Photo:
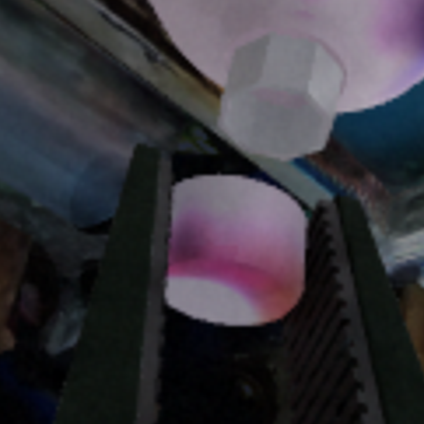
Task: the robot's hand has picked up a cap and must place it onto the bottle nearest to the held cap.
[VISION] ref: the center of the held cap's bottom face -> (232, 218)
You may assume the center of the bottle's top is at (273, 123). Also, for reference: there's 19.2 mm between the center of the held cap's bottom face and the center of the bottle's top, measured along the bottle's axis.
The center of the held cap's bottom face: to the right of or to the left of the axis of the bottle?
left
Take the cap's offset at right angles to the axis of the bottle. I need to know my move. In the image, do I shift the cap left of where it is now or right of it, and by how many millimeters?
Right of it, 3 mm
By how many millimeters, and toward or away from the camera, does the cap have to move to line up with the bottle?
6 mm toward the camera.
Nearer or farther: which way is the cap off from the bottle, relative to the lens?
Farther
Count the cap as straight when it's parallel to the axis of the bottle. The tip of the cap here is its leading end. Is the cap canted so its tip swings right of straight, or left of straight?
Left
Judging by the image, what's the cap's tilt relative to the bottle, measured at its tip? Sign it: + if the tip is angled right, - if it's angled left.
-6°
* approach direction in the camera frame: [0.24, -0.85, 0.46]
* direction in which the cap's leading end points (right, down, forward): [0.14, -0.86, 0.49]
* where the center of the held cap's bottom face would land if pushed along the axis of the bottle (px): (251, 137)
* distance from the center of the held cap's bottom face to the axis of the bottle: 7 mm
